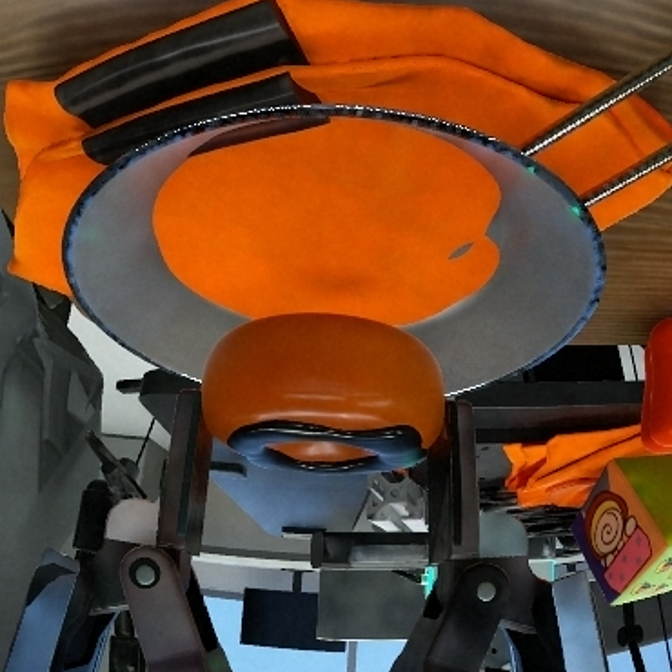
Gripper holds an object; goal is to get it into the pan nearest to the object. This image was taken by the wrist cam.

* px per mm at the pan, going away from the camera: 1.8

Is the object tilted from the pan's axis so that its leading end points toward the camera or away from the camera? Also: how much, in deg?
toward, 1°
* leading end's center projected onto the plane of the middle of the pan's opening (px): [326, 331]
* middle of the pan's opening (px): [332, 320]
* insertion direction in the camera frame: [0.06, -0.85, 0.53]
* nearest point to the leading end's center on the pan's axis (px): [331, 346]

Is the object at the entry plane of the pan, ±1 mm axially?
no
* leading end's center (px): [325, 357]

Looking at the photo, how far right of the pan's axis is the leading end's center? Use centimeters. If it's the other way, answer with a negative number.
-0.13
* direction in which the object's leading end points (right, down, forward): [0.05, -0.86, 0.51]

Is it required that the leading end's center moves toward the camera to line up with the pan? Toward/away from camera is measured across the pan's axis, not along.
yes

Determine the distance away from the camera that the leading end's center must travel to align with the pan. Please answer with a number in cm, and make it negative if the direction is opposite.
-0.67
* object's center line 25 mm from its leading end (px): [321, 452]
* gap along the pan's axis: 0.75 cm
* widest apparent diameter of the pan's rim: 522 px
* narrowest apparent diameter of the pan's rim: 285 px
